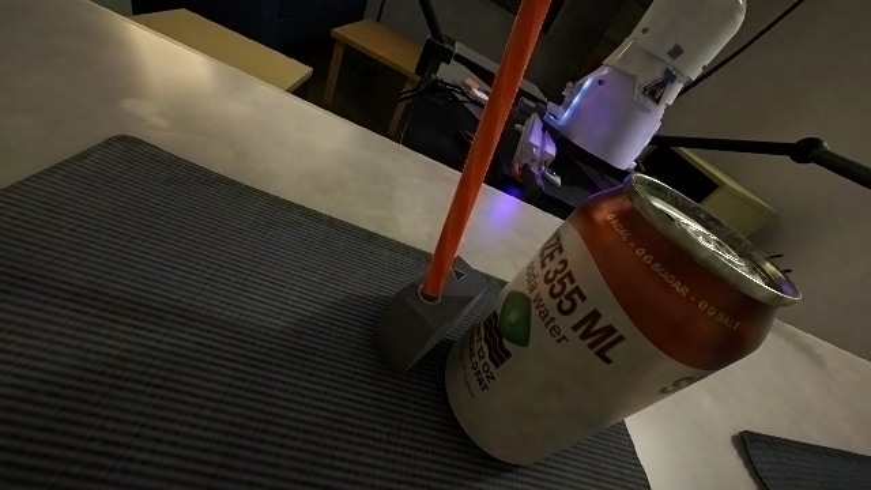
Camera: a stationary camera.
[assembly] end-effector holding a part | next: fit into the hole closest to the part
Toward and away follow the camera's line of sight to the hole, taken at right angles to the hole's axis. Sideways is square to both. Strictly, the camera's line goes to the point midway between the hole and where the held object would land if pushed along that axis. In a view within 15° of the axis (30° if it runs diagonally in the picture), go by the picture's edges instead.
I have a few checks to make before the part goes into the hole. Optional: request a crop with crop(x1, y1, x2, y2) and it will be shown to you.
crop(340, 210, 480, 350)
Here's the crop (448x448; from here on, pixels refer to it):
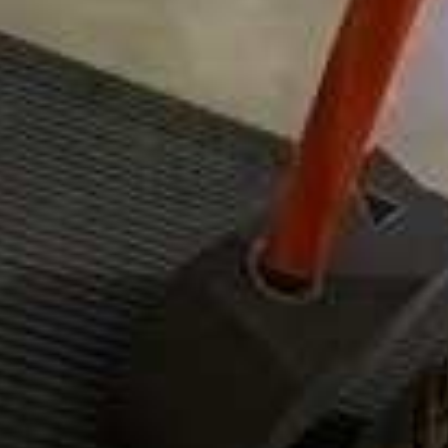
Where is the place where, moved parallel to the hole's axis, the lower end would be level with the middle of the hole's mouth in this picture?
(284, 268)
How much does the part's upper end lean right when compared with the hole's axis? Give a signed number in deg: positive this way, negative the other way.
-12
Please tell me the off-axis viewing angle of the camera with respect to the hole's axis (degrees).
46°
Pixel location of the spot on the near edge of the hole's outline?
(271, 290)
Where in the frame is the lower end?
(290, 259)
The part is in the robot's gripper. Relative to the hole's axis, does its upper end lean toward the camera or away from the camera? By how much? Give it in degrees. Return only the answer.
Away, 12°
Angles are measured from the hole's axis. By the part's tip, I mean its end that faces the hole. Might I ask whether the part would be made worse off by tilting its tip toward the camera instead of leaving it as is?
Yes
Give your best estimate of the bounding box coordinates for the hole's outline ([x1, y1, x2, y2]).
[252, 240, 318, 298]
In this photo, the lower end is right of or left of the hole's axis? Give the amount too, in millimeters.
Left, 0.1 mm
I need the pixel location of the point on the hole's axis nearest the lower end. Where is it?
(291, 259)
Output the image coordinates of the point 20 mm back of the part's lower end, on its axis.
(335, 135)
